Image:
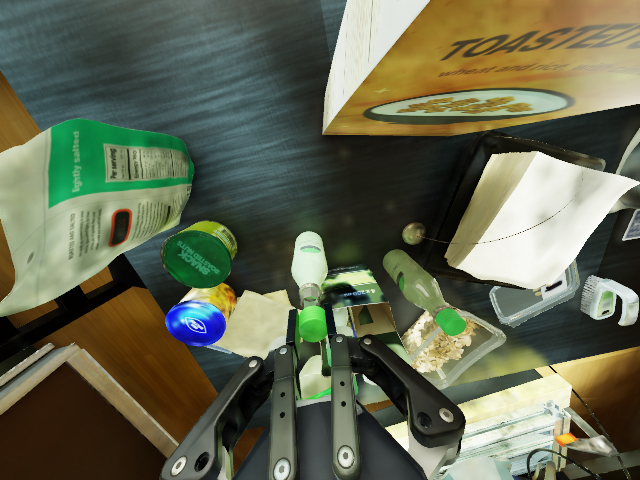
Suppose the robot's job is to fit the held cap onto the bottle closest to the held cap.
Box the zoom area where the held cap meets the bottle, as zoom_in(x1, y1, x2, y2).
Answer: zoom_in(250, 270, 350, 370)
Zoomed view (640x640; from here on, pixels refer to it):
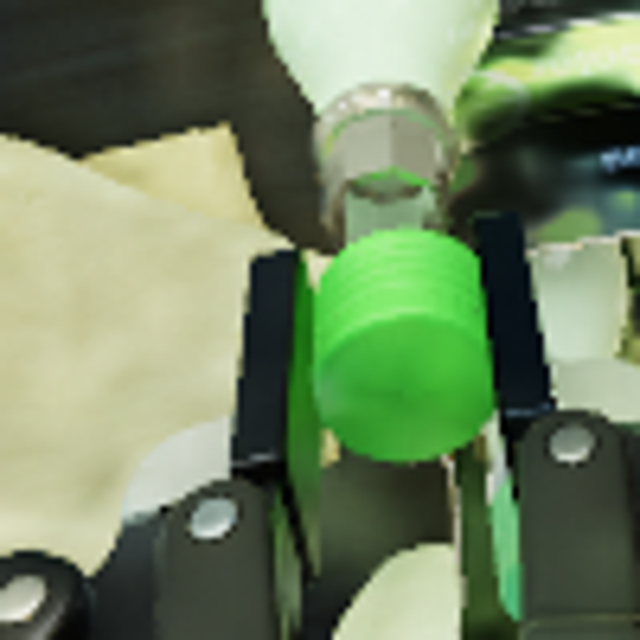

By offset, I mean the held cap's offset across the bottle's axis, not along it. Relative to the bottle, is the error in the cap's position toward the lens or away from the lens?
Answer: Toward the lens

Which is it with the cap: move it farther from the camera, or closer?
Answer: Move it farther from the camera, 2.2 mm.

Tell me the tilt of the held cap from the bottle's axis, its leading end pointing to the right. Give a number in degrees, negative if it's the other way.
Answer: 0

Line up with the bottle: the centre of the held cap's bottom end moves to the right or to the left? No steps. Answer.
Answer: Left
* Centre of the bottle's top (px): [387, 221]
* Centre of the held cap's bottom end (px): [404, 295]
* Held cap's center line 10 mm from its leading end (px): [405, 347]
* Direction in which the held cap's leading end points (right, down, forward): [-0.06, -0.34, 0.94]
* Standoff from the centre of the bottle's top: 18.9 mm
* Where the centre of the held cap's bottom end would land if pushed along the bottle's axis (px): [400, 208]
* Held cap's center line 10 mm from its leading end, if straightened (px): [406, 348]
